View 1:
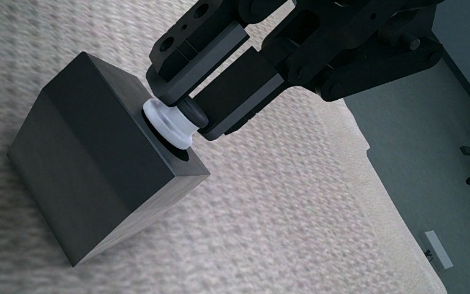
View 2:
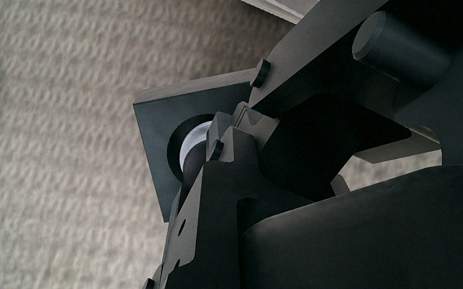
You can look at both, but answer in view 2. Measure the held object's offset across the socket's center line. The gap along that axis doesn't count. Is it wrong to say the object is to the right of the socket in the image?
No
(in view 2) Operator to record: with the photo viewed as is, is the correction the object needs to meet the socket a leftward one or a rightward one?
Leftward
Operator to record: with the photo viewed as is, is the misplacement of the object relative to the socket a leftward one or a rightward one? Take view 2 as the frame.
Rightward
